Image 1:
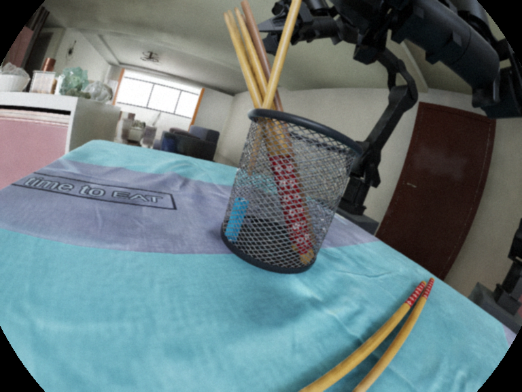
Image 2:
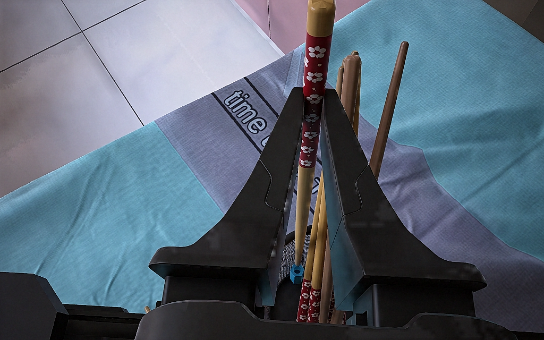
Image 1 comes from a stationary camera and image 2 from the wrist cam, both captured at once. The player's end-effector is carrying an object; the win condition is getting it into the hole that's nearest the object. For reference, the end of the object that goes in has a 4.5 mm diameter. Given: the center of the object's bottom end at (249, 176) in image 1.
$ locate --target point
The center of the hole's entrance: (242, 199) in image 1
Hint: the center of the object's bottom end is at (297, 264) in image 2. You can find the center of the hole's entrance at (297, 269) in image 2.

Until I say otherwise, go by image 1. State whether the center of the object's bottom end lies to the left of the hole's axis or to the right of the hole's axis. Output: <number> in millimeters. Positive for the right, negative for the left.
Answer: -0.5
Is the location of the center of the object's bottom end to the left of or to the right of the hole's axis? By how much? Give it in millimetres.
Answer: left, 0.5 mm
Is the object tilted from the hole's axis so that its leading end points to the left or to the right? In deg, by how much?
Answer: right, 4°
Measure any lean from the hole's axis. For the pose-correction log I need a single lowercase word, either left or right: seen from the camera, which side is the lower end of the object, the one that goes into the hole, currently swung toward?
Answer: right
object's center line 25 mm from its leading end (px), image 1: (257, 141)
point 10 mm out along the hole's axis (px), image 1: (246, 186)
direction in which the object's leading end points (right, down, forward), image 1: [-0.25, 0.94, 0.22]
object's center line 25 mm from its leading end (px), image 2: (298, 253)
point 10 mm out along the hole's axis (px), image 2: (297, 267)
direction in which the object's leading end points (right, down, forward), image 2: [0.03, 0.49, 0.87]
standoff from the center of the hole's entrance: 18.1 mm
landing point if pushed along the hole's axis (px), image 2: (297, 269)
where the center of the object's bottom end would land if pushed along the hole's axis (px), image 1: (241, 199)
